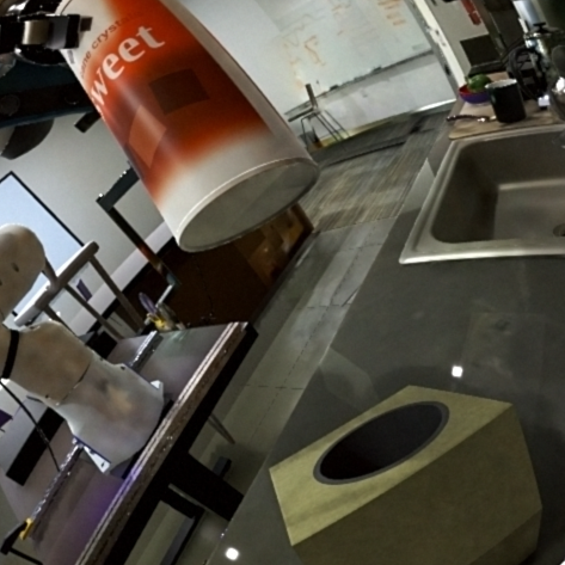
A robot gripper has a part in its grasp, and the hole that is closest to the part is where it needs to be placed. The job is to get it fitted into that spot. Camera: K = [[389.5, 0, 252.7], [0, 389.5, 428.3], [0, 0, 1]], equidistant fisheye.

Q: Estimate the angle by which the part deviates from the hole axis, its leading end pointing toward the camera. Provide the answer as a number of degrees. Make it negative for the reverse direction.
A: -1

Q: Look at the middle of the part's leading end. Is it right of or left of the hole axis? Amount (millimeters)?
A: Right, 1.1 mm

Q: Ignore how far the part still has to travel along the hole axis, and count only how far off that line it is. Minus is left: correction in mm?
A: -1.1 mm

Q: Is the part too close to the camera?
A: Yes.

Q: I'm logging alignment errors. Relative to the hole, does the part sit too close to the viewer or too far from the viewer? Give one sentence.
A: It sits too close to the viewer.

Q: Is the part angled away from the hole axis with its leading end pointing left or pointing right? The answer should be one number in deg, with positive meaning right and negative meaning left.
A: -1

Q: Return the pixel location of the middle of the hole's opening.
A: [379, 439]

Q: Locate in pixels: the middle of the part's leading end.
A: [251, 209]

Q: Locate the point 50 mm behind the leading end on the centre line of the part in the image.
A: [201, 135]

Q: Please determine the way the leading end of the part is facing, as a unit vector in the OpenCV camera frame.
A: [0.49, 0.85, 0.19]

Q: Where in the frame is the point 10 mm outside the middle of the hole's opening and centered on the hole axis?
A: [372, 424]

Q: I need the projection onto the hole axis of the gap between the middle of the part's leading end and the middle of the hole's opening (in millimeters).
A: 137.5 mm

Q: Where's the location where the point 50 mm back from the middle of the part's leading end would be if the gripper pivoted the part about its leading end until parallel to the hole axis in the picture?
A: [200, 137]

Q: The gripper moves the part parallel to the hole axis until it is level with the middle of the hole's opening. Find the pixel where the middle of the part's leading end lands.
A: [389, 455]
